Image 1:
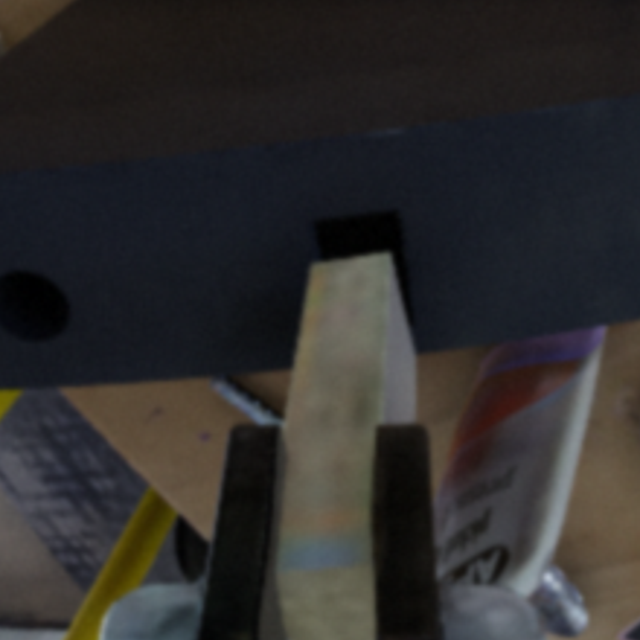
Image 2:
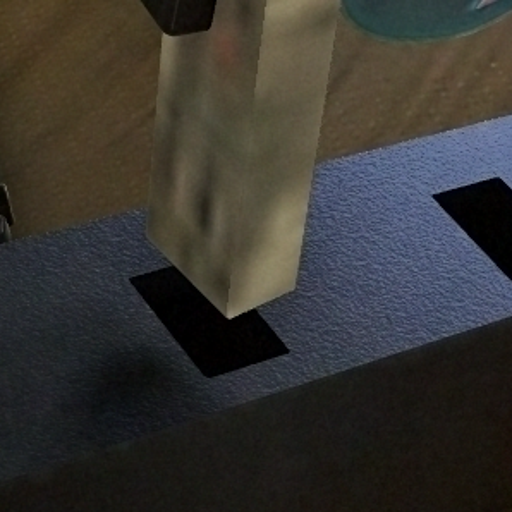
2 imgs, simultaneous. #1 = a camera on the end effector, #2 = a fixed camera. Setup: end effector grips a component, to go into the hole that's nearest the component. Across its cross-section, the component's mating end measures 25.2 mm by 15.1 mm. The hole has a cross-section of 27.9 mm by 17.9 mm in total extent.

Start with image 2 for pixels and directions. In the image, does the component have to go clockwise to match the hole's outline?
Yes.
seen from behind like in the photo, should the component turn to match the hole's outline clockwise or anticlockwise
clockwise
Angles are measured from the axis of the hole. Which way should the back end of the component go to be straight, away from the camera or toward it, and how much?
Away from the camera, 3 degrees.
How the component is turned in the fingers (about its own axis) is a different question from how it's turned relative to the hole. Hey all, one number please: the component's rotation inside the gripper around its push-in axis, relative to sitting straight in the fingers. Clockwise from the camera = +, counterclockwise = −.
-10°
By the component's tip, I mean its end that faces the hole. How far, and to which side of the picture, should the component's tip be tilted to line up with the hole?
4° to the left
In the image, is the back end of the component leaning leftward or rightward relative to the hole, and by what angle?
Leftward, 4°
